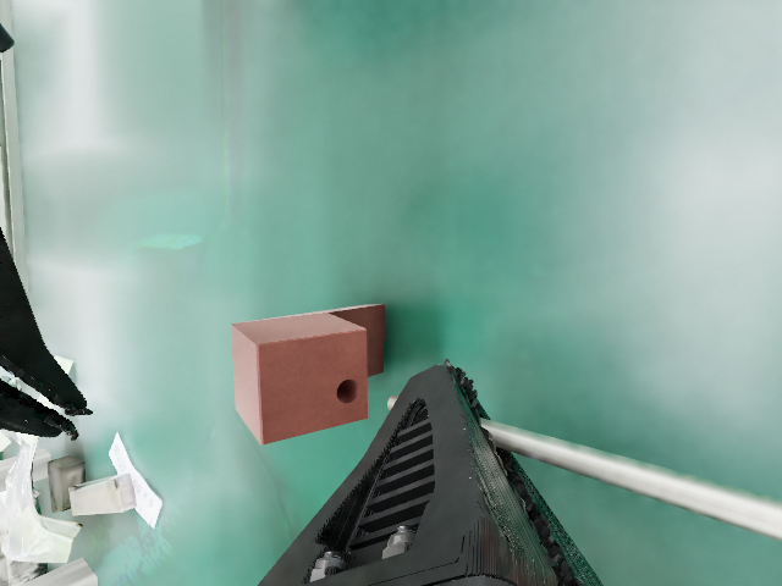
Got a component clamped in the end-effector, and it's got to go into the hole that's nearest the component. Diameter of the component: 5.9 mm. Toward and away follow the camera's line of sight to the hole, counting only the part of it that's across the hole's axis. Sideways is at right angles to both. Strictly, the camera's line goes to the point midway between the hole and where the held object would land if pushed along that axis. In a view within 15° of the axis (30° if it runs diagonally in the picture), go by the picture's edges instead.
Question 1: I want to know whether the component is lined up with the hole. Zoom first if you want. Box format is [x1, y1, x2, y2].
[330, 310, 460, 440]
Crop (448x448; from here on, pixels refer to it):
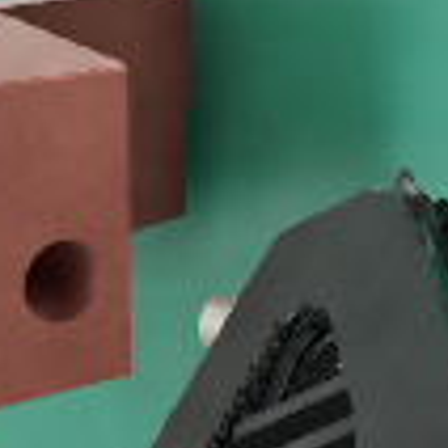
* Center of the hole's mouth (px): (62, 281)
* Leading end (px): (221, 322)
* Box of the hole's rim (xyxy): [23, 239, 100, 323]
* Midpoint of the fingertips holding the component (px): (370, 232)
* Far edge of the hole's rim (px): (92, 300)
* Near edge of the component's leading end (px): (199, 308)
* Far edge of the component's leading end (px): (242, 336)
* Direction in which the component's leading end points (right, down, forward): [-0.53, 0.04, 0.85]

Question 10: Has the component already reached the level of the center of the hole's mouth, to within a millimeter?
No
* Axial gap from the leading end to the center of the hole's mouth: 13.3 mm
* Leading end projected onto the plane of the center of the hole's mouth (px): (156, 281)

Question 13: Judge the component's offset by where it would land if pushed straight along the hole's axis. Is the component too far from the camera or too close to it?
Too far from the camera, by 10.0 mm.

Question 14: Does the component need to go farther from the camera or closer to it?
Closer to the camera, by 10.0 mm.
